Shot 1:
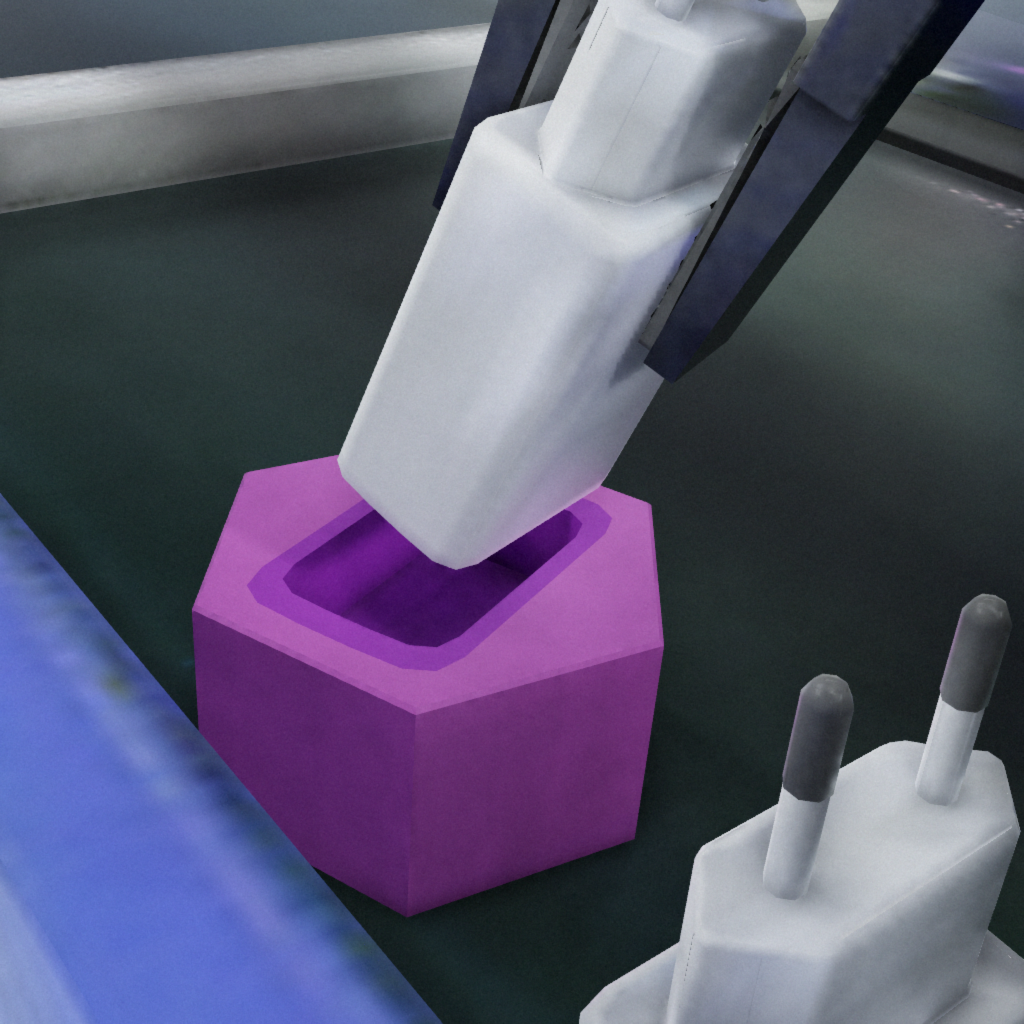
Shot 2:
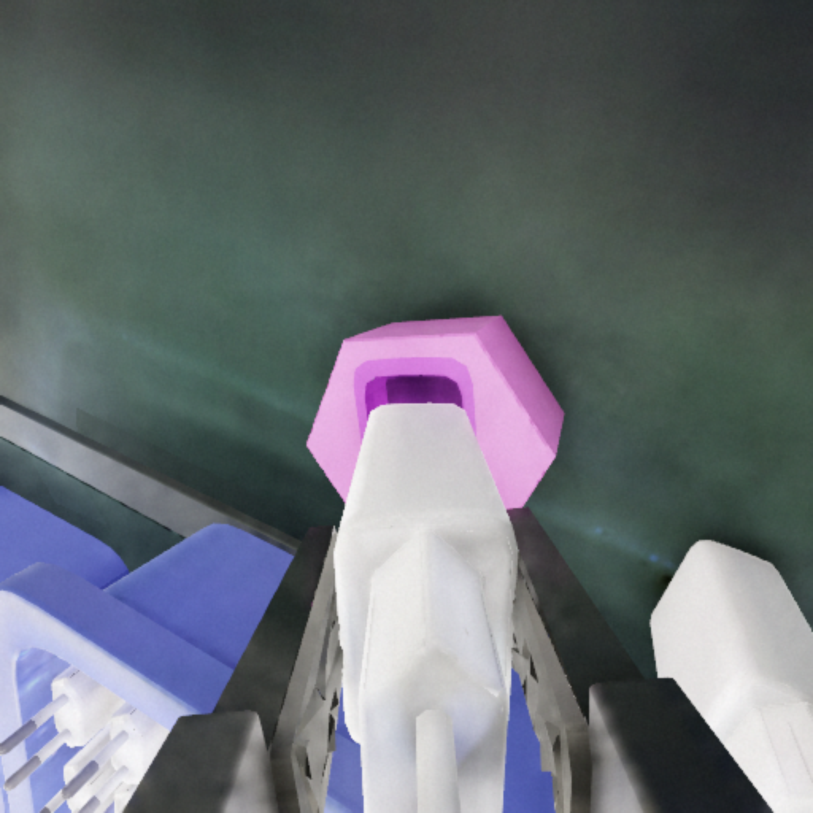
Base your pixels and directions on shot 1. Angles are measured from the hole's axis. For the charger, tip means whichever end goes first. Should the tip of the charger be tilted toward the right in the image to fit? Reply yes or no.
yes

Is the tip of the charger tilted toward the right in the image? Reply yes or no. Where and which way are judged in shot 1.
no

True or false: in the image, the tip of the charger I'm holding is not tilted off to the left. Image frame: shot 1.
False

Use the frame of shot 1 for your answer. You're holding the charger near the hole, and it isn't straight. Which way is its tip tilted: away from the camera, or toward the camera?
away

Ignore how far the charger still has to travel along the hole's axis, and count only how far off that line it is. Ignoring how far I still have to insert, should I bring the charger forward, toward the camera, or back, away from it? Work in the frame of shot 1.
I should bring it back.

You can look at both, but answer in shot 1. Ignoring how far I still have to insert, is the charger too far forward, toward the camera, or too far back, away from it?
It's too far forward.

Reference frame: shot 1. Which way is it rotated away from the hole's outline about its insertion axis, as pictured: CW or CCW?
CW

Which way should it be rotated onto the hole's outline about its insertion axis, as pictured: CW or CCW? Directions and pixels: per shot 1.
CCW

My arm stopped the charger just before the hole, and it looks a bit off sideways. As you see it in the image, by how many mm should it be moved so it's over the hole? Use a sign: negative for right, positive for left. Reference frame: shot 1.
+5 mm

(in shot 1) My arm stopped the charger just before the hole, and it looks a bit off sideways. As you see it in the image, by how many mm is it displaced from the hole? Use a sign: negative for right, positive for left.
-5 mm

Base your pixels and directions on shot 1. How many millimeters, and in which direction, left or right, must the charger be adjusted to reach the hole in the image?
5 mm, left

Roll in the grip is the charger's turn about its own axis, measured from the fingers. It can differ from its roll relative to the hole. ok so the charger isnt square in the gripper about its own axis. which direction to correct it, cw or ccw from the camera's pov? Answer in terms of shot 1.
ccw

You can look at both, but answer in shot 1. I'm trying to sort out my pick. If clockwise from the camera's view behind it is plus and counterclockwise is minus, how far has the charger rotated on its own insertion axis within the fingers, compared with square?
5°

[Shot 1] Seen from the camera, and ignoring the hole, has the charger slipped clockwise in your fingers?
Yes
